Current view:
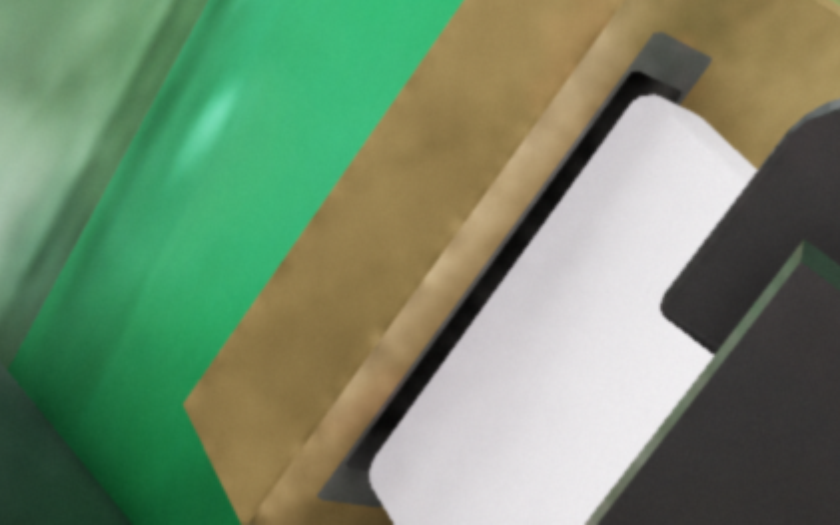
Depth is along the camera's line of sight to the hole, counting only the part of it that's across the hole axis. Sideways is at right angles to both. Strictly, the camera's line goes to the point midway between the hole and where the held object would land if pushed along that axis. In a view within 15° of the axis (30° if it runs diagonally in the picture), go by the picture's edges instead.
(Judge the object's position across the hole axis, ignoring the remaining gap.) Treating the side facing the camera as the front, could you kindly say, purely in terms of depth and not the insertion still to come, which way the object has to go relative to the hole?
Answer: Toward the front
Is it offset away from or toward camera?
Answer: Away
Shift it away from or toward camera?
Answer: Toward
